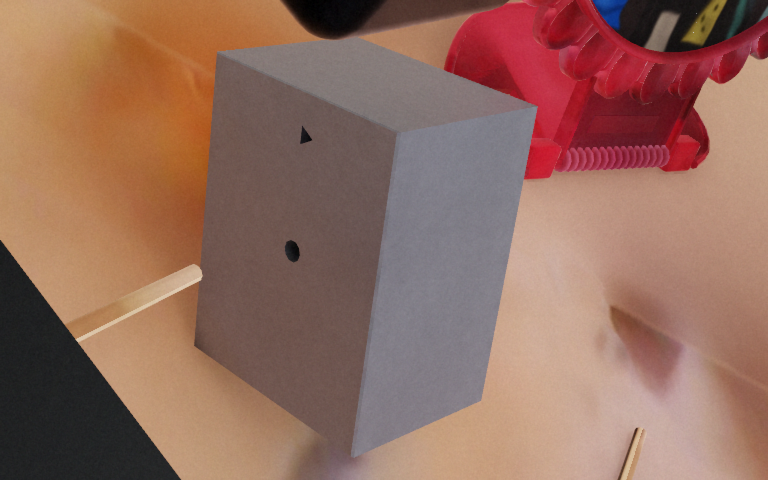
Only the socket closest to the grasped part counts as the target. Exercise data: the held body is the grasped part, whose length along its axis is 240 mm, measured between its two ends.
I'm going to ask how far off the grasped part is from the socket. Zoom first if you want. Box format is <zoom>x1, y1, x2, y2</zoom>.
<zoom>0, 40, 350, 390</zoom>
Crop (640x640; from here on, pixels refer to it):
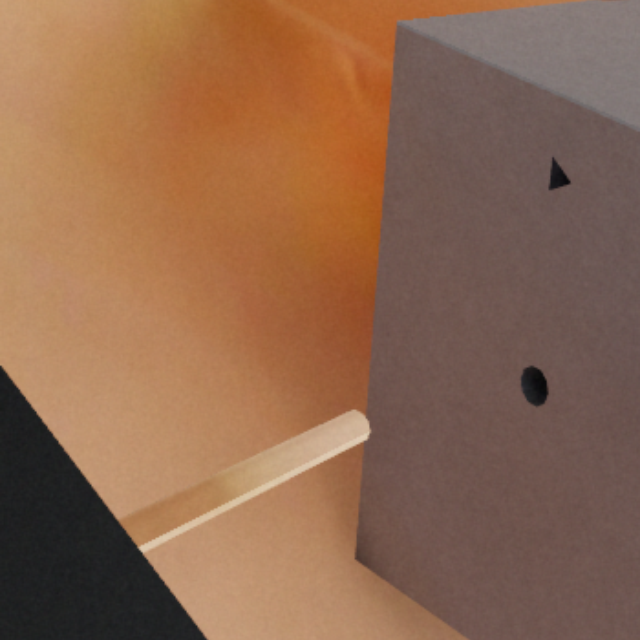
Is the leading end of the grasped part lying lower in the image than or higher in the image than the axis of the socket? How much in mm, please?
higher, 0.9 mm
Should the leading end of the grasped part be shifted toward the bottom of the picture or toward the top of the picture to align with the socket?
down
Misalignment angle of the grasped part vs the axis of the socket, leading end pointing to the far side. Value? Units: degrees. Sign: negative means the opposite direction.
12
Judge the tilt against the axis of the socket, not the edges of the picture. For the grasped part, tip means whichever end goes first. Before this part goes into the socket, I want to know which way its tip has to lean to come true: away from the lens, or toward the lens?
Toward the lens
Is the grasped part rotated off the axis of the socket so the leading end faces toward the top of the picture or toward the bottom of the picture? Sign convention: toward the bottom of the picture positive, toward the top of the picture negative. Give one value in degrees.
-8
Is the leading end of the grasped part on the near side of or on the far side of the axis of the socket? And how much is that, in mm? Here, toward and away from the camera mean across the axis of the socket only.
far side, 2.8 mm
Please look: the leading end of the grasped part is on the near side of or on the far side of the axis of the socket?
far side
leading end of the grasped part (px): (356, 425)
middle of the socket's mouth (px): (534, 386)
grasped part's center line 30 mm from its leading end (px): (176, 513)
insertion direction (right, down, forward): [0.70, -0.20, 0.68]
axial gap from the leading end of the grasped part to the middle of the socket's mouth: 24.9 mm
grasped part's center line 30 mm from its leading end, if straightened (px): (129, 486)
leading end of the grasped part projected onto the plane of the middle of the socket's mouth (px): (519, 382)
